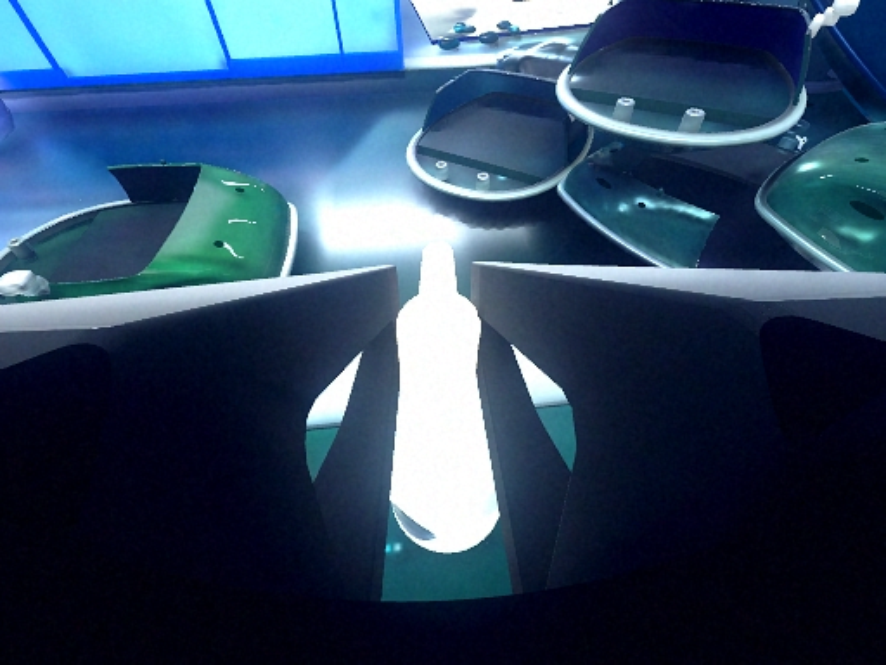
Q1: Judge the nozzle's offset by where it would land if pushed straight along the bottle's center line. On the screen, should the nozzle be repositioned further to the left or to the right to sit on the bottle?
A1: It should be repositioned further to the right.
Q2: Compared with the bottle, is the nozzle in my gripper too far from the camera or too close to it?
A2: It's too close to the camera.
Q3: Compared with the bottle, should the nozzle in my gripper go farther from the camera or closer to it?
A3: It should go farther from the camera.
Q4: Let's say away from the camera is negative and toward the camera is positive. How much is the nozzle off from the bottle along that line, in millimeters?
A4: +3.9 mm
